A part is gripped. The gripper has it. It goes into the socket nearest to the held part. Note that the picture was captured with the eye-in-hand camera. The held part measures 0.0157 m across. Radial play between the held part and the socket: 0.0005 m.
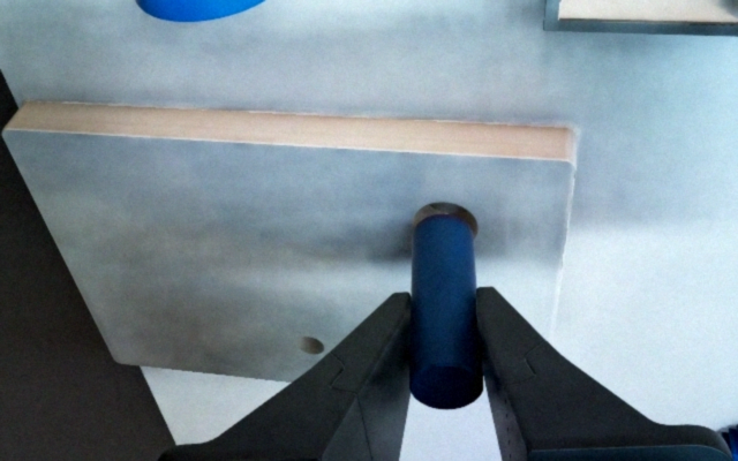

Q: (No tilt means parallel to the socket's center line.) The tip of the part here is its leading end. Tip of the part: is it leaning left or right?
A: Left.
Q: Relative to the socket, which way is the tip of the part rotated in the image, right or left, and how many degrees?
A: Left, 7 degrees
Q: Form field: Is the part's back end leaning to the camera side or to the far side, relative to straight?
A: The back end leans 5° to the camera side.
